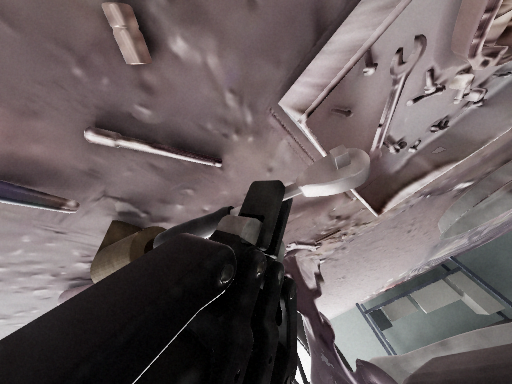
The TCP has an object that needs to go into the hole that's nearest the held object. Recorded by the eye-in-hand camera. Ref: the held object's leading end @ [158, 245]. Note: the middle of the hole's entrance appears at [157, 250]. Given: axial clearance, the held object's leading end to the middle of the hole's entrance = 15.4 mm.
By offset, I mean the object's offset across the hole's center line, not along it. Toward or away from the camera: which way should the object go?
Away from the camera

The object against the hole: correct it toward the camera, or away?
away

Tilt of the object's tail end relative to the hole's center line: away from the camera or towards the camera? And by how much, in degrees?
0°

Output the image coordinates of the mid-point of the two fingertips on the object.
[273, 188]

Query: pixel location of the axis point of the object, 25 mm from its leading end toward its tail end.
[180, 236]

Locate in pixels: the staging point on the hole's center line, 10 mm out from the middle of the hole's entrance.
[164, 247]

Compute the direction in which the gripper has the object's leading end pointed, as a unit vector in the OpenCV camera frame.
[-0.86, 0.38, 0.34]

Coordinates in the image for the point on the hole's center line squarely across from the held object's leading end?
[168, 245]

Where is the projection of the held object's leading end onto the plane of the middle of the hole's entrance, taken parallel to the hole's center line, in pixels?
[146, 250]
